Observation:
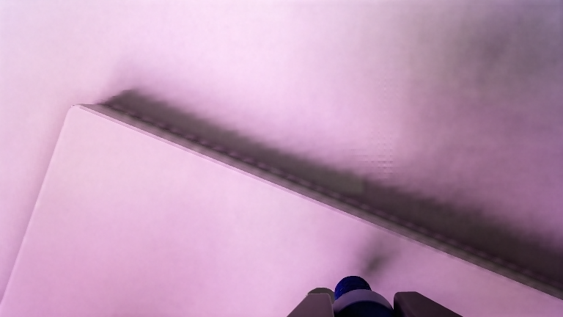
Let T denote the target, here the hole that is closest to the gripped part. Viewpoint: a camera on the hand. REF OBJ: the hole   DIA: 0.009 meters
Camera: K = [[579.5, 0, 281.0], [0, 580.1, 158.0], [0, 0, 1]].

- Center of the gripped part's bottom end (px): (352, 293)
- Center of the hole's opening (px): (322, 306)
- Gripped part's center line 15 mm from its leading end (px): (358, 313)
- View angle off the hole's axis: 18 degrees
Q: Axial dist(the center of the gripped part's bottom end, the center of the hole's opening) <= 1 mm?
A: No
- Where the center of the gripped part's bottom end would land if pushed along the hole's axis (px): (352, 284)
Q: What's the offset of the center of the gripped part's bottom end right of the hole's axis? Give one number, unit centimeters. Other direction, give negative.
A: 0.69
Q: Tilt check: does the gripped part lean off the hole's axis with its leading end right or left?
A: Left
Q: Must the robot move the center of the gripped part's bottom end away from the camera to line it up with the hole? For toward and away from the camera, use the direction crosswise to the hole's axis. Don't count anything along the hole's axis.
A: Yes
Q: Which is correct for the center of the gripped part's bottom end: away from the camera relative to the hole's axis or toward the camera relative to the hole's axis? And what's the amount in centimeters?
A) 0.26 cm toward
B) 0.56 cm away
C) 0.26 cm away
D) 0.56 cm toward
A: D
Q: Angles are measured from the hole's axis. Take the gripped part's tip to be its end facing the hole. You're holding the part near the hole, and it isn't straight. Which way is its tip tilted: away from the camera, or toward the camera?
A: away
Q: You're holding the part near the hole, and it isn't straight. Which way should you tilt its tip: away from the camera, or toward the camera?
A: toward
